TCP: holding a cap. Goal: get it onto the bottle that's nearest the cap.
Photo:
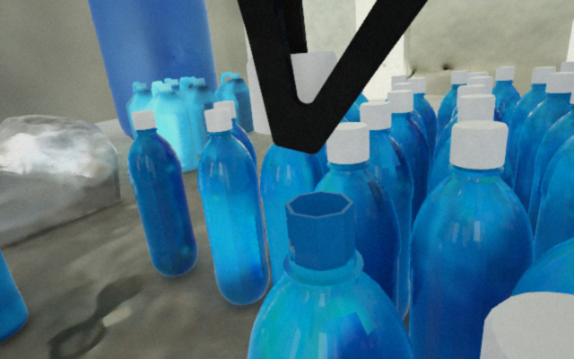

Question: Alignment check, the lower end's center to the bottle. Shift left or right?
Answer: Right
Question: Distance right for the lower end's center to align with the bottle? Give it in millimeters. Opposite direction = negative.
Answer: +6.0
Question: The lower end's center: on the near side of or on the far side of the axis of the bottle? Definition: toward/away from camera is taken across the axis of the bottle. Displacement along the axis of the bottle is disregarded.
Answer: Far side
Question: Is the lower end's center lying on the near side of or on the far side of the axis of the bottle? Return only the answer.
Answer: Far side
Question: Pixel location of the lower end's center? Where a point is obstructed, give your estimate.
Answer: (296, 125)
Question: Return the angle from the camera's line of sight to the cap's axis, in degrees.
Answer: 79°
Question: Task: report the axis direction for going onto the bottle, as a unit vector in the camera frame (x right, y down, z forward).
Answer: [0.09, 0.94, 0.33]
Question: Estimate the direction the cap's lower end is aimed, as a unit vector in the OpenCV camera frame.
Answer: [0.08, 0.94, 0.33]
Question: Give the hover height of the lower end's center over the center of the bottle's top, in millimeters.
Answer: 28.6 mm
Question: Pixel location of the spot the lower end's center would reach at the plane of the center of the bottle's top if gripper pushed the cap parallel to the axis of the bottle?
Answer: (302, 198)
